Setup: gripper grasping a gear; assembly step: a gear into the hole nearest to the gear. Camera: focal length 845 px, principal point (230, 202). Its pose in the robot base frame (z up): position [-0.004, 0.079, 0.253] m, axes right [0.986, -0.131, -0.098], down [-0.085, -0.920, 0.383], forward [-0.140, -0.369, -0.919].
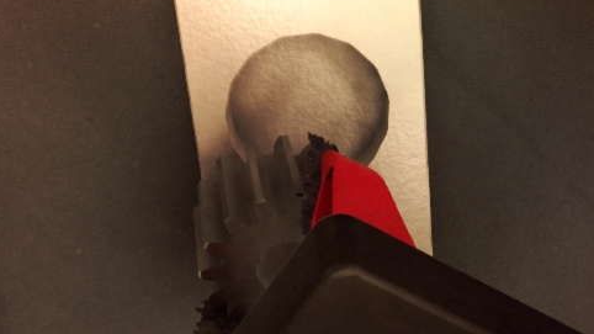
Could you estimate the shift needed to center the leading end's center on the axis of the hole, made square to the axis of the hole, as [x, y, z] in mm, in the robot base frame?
[9.7, 17.7, 0.0]
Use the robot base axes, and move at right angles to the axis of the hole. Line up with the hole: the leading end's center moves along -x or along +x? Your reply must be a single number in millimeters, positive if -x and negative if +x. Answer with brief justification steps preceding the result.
Move right ≈ 6.1 mm, along [0.98, -0.19, 0.00]
Move farther from the camera ≈ -19.3 mm, along [-0.19, -0.98, 0.00]
x: 6.1 × 0.98 + -19.3 × -0.19 = 9.6 mm
=> -9.6
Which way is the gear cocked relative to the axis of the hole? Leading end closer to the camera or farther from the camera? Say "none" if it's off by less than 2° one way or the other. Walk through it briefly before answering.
Leading end at (274, 204)
20 mm back along its center line: (285, 253)
If it were straight, that would be at (270, 236)
The difference has a component of 17.3 px farther from the camera
At about 3.78 px/mm, that's 17.3 / 3.78 = 4.6 mm
Its back end leans asin(4.6 / 20) = 13° that way, so its leading end points closer to the camera
=> closer
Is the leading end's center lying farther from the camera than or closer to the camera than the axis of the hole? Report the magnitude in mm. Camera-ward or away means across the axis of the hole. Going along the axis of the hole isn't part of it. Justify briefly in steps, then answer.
Leading end at (274, 204), hole at (306, 115)
Gap along the axis ≈ 17.8 mm
Pushed straight in, it lands at (278, 179)
Its miss has a component of 66.8 px farther from the camera
Scale that way ≈ 3.46 px/mm
Offset = 66.8 / 3.46 = 19.3 mm
=> 19.3 mm farther
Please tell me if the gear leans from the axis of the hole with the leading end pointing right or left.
left
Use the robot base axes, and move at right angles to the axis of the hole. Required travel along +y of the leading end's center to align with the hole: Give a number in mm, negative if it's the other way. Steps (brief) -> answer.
Move right ≈ 6.1 mm, along [0.98, -0.19, 0.00]
Move farther from the camera ≈ -19.3 mm, along [-0.19, -0.98, 0.00]
y: 6.1 × -0.19 + -19.3 × -0.98 = 17.8 mm
=> 17.8
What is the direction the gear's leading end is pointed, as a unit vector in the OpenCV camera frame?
[-0.09, -0.59, 0.80]
